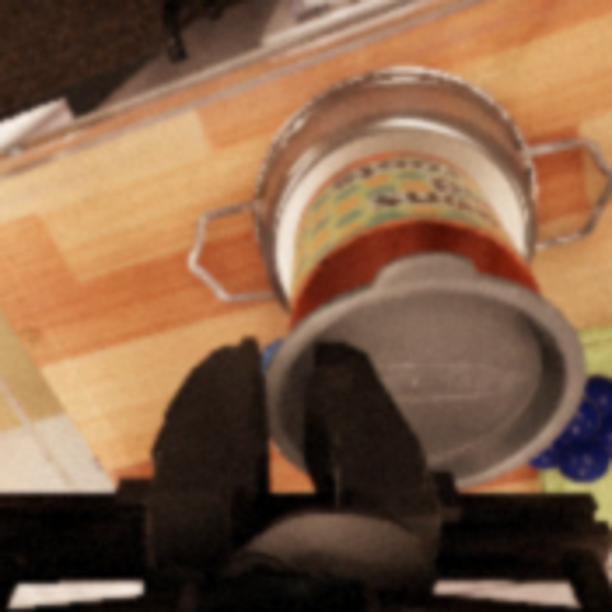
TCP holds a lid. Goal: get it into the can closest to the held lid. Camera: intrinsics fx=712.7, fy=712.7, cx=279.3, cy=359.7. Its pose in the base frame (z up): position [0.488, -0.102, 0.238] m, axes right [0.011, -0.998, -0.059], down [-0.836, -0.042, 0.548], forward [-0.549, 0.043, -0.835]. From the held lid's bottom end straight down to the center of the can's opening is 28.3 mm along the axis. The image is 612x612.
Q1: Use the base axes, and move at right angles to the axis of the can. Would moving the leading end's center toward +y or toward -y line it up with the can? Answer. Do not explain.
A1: -y
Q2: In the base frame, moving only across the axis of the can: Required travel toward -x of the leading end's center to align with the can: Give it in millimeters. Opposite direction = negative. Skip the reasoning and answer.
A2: 6.2
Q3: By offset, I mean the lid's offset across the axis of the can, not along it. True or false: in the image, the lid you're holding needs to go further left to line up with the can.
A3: False
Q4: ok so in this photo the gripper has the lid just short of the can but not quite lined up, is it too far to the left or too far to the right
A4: too far to the left
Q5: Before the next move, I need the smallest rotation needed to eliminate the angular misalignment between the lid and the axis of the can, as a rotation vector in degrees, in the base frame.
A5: [-4, 10, 0]
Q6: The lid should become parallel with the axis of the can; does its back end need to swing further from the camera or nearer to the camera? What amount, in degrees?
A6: nearer, 11°
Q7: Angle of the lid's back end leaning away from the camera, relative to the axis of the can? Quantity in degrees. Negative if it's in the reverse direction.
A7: 11
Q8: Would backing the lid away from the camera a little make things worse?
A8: No
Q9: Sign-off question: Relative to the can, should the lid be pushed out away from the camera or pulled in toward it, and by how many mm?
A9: Out away from the camera, 6.8 mm
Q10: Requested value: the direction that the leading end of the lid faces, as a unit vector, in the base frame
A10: [0.18, 0.07, -0.98]
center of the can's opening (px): (414, 337)
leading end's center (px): (415, 381)
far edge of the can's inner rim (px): (430, 431)
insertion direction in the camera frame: [0.06, -0.55, 0.83]
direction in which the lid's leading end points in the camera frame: [-0.01, -0.69, 0.72]
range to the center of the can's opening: 18.1 cm
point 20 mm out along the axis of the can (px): (422, 383)
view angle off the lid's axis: 46°
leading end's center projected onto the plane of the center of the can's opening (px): (403, 315)
